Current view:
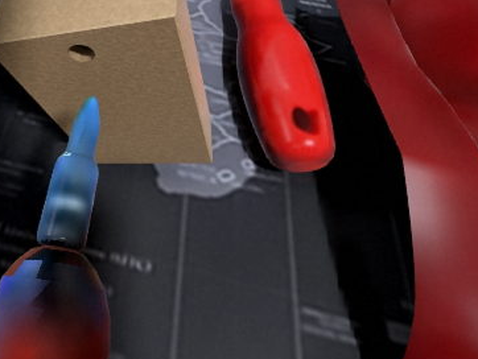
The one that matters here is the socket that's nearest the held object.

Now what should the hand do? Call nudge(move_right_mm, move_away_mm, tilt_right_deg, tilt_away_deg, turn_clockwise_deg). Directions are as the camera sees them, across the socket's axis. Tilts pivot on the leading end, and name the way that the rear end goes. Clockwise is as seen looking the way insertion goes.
nudge(-4.0, 1.9, 0, 0, 0)

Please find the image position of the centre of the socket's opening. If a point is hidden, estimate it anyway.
[81, 53]

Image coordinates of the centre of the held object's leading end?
[92, 97]

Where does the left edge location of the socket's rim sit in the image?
[67, 51]

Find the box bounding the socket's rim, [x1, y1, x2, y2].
[67, 44, 95, 61]

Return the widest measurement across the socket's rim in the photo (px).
28

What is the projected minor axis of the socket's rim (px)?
16

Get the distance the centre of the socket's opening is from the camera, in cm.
8.3 cm

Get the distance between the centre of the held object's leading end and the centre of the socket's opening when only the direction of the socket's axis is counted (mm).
12

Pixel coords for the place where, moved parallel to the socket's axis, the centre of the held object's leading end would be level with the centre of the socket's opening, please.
[99, 51]

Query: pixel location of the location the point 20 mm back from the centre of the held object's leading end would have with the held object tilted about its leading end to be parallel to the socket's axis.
[77, 193]

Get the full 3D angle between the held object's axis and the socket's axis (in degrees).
0
